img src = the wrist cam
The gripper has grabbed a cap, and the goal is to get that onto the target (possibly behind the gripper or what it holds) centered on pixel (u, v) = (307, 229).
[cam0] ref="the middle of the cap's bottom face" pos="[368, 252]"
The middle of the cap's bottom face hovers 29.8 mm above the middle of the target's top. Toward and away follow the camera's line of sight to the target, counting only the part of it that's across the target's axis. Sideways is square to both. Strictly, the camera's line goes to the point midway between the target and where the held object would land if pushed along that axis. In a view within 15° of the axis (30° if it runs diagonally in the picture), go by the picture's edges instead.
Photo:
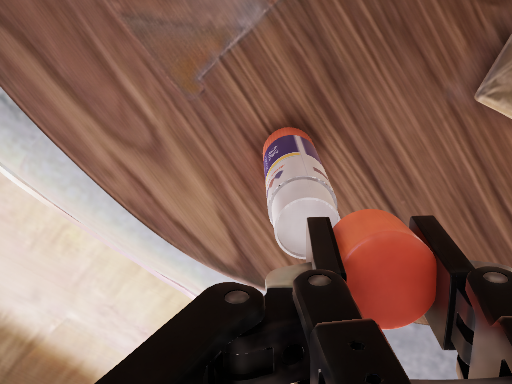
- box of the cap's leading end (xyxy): [323, 208, 413, 295]
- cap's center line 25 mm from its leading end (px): [388, 281]
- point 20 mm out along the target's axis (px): [314, 254]
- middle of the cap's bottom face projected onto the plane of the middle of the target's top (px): [351, 214]
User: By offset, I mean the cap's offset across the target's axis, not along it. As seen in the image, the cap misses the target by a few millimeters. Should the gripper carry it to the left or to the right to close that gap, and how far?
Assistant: To the left, 15.9 mm
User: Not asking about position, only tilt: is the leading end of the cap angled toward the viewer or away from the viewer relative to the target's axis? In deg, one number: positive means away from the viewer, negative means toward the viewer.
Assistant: 9
